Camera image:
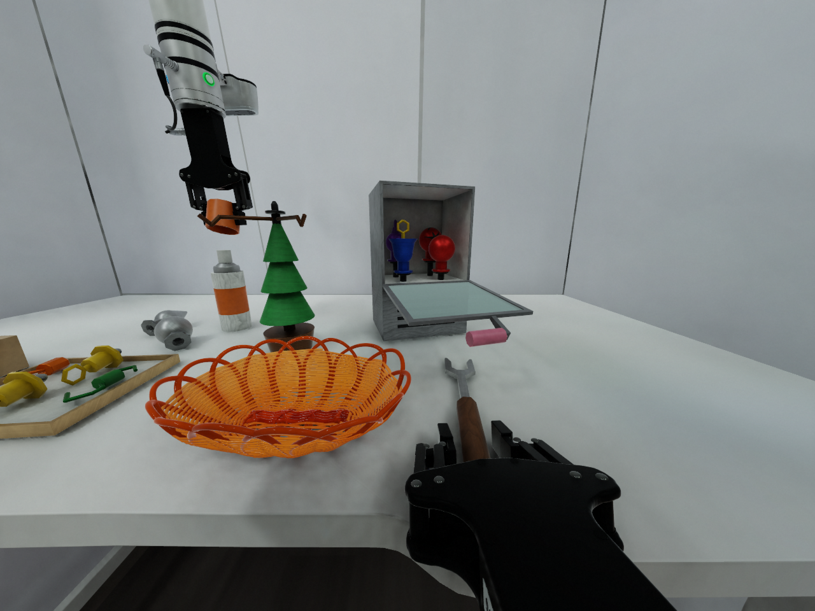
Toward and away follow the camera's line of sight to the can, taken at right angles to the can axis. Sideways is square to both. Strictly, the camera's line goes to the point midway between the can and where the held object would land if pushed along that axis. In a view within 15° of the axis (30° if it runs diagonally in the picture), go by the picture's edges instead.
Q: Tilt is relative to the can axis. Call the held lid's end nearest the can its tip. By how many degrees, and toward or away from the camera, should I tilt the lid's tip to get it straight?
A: 15 degrees, away from the camera.
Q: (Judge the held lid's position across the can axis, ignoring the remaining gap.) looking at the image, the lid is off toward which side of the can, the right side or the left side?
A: the right side
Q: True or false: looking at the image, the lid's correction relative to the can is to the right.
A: False
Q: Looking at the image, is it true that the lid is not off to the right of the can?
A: No
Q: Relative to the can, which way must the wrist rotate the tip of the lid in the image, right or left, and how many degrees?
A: Right, 11 degrees
